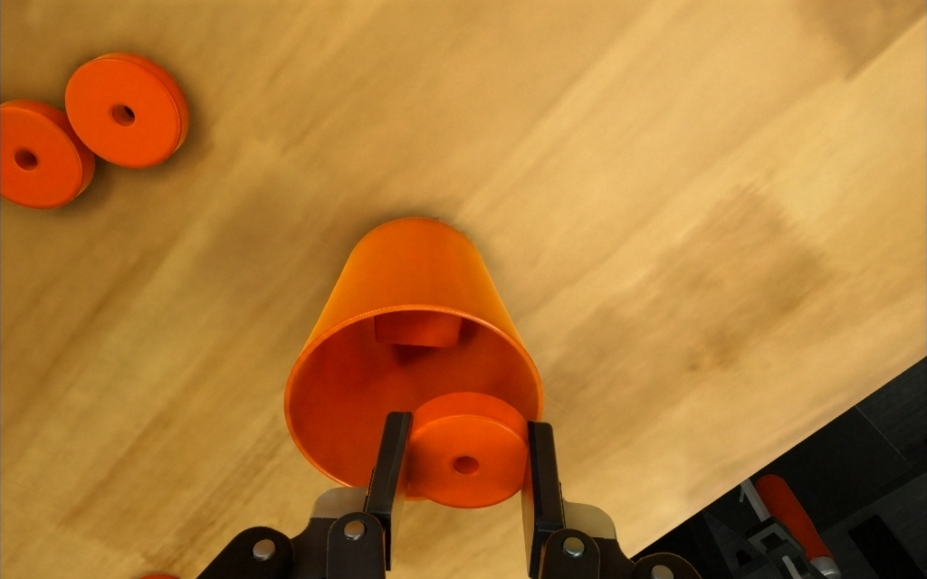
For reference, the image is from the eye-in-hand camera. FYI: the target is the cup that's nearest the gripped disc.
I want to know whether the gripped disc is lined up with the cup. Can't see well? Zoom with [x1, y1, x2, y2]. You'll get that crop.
[200, 39, 740, 579]
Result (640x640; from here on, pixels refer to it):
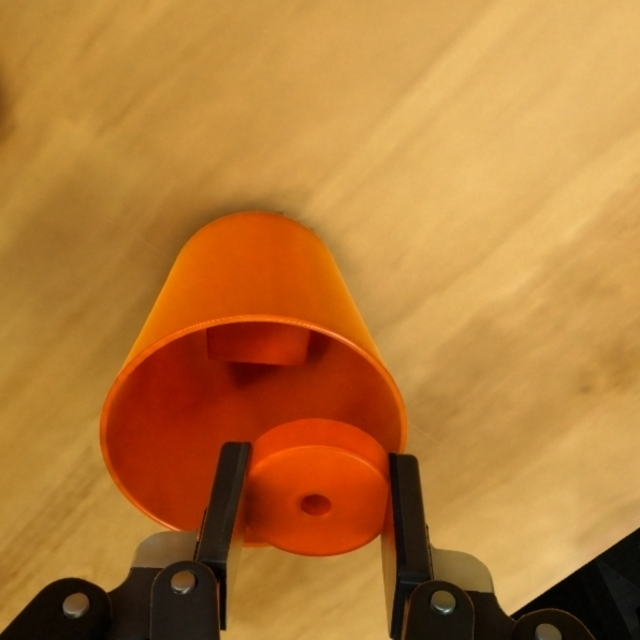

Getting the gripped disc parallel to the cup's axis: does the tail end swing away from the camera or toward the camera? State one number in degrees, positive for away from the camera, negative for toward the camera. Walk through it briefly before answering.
If it were straight, the gripped disc would be seen about 45° from end-on
It's seen about 45° from end-on
Its tail end leans 45 - 45 = 0°
Answer: 0

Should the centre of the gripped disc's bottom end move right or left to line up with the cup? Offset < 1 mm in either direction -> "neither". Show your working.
Leading end at (317, 474), cup at (255, 444)
Gap along the axis ≈ 11.8 mm
Pushed straight in, it lands at (314, 441)
Its miss has a component of 58.5 px right
Scale that way ≈ 3.9 px/mm
Offset = 58.5 / 3.9 = 15.0 mm
Answer: Left

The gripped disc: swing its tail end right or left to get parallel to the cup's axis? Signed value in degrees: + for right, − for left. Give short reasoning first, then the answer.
Leading end at (317, 474)
10 mm back along its center line: (316, 505)
If it were straight, that would be at (320, 505)
The difference has a component of 4.2 px left
At about 4.3 px/mm, that's 4.2 / 4.3 = 1.0 mm
Its tail end leans asin(1.0 / 10) = 6° that way, so its leading end points right
Answer: +6

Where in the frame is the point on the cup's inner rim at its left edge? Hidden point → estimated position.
(107, 452)

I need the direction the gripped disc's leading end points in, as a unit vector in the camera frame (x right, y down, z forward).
[0.03, -0.53, 0.85]

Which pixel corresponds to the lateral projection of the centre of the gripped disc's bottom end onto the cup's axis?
(255, 477)
